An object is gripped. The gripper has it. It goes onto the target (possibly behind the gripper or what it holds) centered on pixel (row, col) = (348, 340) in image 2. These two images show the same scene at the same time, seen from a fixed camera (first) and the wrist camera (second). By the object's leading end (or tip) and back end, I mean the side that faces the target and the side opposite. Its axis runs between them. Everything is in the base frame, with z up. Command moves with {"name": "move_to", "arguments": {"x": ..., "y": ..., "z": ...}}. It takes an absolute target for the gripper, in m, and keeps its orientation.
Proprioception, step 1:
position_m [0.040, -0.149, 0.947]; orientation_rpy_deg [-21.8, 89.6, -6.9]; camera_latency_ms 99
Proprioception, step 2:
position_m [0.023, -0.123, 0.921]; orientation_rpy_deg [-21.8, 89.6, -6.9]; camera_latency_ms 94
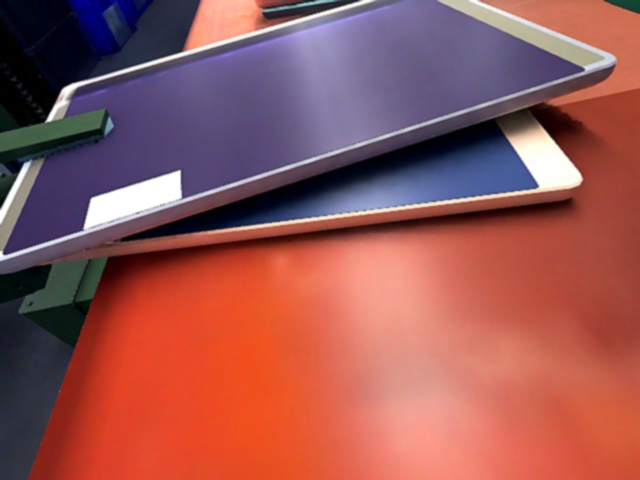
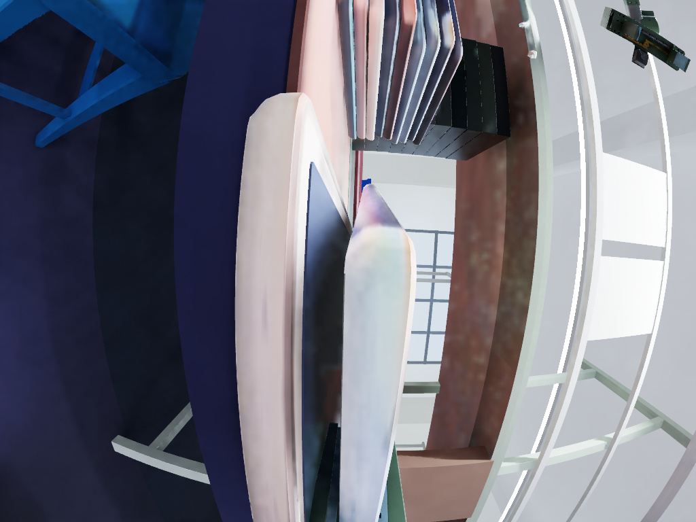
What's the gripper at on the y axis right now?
-0.123 m

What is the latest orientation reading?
[-21.8, 89.6, -6.9]

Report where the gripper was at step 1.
[0.040, -0.149, 0.947]
